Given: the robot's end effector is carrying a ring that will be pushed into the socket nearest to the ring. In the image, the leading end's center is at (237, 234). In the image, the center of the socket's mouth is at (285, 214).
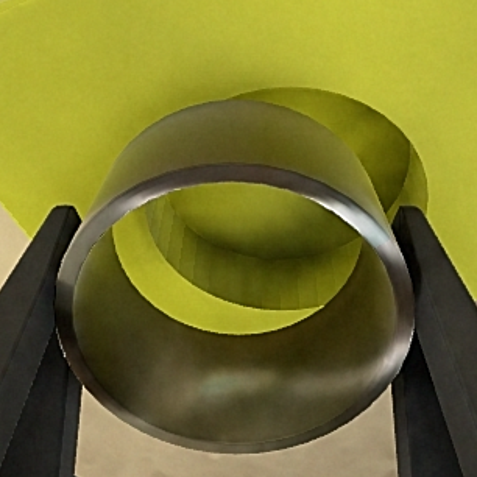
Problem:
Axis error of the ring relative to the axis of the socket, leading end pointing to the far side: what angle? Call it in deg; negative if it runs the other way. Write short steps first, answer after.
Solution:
If it were straight, the ring would be seen about 40° from end-on
It's seen about 30° from end-on
Its tail end leans 40 - 30 = 10° to the near side, so its leading end points to the far side
Answer: 10
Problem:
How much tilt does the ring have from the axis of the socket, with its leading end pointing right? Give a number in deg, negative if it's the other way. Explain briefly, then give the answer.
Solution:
Leading end at (237, 234)
20 mm back along its center line: (235, 293)
If it were straight, that would be at (234, 310)
The difference has a component of 1.1 px right
At about 5.88 px/mm, that's 1.1 / 5.88 = 0.2 mm
Its tail end leans asin(0.2 / 20) = 1° that way, so its leading end points left
Answer: -1
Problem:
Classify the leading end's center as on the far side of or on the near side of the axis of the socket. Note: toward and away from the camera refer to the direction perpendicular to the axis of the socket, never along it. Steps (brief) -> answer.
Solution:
Leading end at (237, 234), socket at (285, 214)
Gap along the axis ≈ 7.4 mm
Pushed straight in, it lands at (238, 211)
Its miss has a component of 3.3 px to the near side
Scale that way ≈ 3.78 px/mm
Offset = 3.3 / 3.78 = 0.9 mm
Answer: Near side
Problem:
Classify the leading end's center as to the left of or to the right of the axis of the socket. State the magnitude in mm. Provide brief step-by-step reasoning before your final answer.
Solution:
Leading end at (237, 234), socket at (285, 214)
Gap along the axis ≈ 7.4 mm
Pushed straight in, it lands at (238, 211)
Its miss has a component of 46.5 px left
Scale that way ≈ 4.82 px/mm
Offset = 46.5 / 4.82 = 9.6 mm
Answer: 9.6 mm left
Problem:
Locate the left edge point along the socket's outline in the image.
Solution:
(145, 216)
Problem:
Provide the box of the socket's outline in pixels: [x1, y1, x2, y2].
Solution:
[145, 87, 428, 310]
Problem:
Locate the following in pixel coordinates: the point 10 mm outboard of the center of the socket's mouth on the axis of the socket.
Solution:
(286, 246)
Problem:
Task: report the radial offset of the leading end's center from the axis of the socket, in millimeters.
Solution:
9.7
